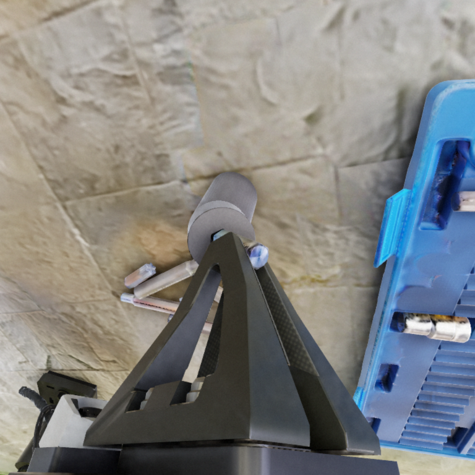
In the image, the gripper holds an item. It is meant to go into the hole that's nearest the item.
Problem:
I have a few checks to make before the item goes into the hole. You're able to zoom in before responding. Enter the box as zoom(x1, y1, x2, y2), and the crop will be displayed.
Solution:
zoom(180, 180, 280, 280)
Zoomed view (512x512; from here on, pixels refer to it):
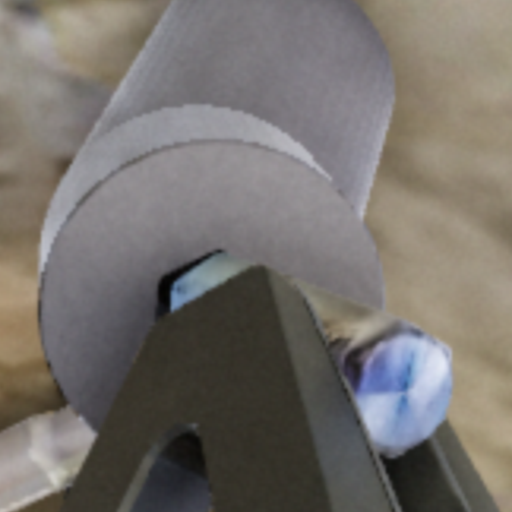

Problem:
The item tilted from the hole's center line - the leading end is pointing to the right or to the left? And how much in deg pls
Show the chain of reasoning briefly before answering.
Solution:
Leading end at (215,309)
20 mm back along its center line: (334,361)
If it were straight, that would be at (239,377)
The difference has a component of 95.8 px to the right
At about 12.33 px/mm, that's 95.8 / 12.33 = 7.8 mm
Its back end leans asin(7.8 / 20) = 23° that way, so its leading end points to the left
So: left, 23°

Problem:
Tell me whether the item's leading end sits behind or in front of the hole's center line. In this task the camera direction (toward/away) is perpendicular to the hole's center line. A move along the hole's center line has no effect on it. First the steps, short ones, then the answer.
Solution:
Leading end at (215,309), hole at (214,312)
Gap along the axis ≈ 1.9 mm
Pushed straight in, it lands at (213,303)
Its miss has a component of 9.3 px toward the viewer
Scale that way ≈ 10.22 px/mm
Offset = 9.3 / 10.22 = 0.9 mm
So: in front
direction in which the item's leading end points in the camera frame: [-0.53, -0.21, 0.82]
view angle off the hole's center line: 17°
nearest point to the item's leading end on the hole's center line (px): (216,318)
